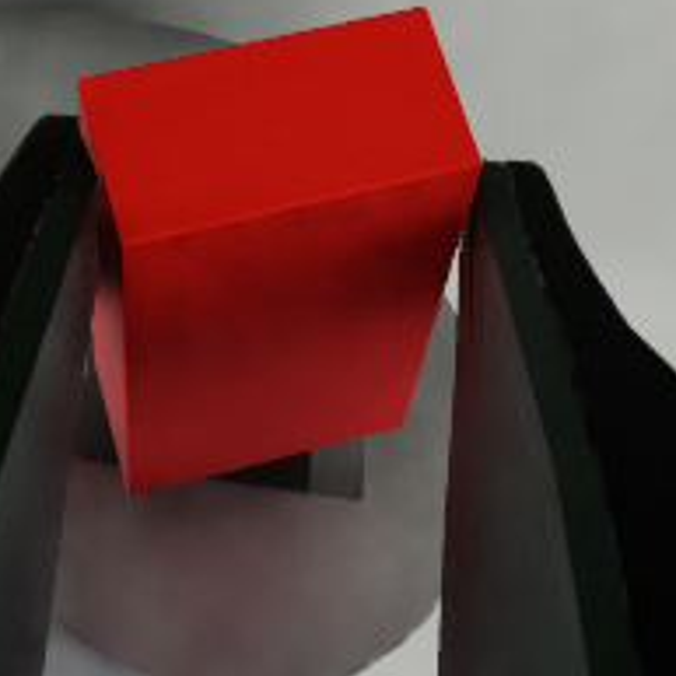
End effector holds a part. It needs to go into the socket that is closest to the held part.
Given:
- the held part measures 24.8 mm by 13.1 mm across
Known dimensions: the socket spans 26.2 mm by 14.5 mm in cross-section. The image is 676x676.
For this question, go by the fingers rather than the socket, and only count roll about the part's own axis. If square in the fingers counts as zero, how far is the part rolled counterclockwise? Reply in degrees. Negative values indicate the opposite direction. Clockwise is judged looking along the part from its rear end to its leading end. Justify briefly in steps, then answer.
Across its leading end, its midline runs from [110, 428] to [383, 359]
Square in the fingers, that would run from [108, 380] to [389, 406]
So it's rolled about 20° counterclockwise
Answer: 20

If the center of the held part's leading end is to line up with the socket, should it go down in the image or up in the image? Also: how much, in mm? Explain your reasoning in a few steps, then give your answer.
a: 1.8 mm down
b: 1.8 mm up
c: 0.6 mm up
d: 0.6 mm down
Leading end at [249, 393], socket at [228, 403]
Gap along the axis ≈ 4.5 mm
Pushed straight in, it lands at [234, 411]
Its miss has a component of 6.5 px down in the image
Scale that way ≈ 10.56 px/mm
Offset = 6.5 / 10.56 = 0.6 mm
Answer: c

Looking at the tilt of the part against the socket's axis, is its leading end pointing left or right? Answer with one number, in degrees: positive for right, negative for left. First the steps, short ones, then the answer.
Leading end at [249, 393]
50 mm back along its center line: [279, 122]
If it were straight, that would be at [471, 138]
The difference has a component of 185.1 px left
At about 14.09 px/mm, that's 185.1 / 14.09 = 13.1 mm
Its rear end leans asin(13.1 / 50) = 15° that way, so its leading end points right
Answer: 15

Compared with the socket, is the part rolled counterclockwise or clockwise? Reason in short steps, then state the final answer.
Across its leading end, its midline runs from [110, 428] to [383, 359]
Matched to the socket, that would run from [107, 385] to [389, 401]
So it's rolled about 18° counterclockwise
Answer: Counterclockwise
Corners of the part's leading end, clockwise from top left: [93, 359], [362, 294], [405, 427], [128, 499]
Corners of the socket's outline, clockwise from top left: [92, 305], [366, 351], [363, 501], [77, 460]
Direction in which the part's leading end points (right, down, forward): [-0.09, 0.50, 0.86]
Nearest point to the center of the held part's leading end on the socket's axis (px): [243, 386]
